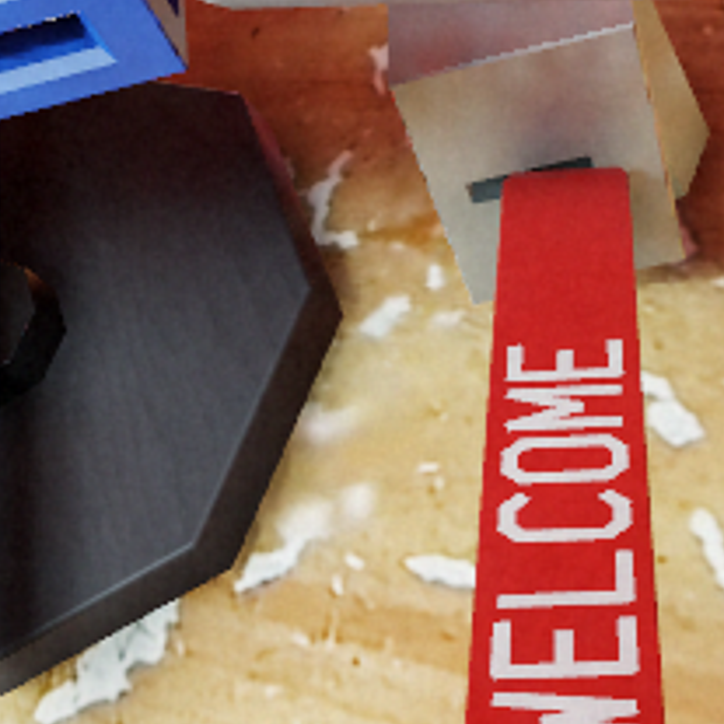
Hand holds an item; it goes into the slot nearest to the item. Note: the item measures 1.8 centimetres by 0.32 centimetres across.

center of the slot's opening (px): (530, 180)
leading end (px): (565, 173)
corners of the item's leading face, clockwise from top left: (507, 170), (623, 163), (624, 175), (508, 183)
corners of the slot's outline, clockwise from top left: (464, 184), (590, 154), (596, 176), (472, 204)
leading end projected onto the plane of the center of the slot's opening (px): (565, 170)
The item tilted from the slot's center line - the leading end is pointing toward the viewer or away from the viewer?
away
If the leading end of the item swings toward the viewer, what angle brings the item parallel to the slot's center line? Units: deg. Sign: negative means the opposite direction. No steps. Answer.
12.0
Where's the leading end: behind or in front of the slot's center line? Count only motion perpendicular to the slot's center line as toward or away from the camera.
in front
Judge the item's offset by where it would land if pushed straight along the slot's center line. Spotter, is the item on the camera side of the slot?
Yes
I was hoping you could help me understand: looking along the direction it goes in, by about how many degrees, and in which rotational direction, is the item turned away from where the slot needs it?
9.3° clockwise
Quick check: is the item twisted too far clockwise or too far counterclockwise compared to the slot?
clockwise
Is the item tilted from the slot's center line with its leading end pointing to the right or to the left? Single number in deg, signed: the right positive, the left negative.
3.5
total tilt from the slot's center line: 12.5°
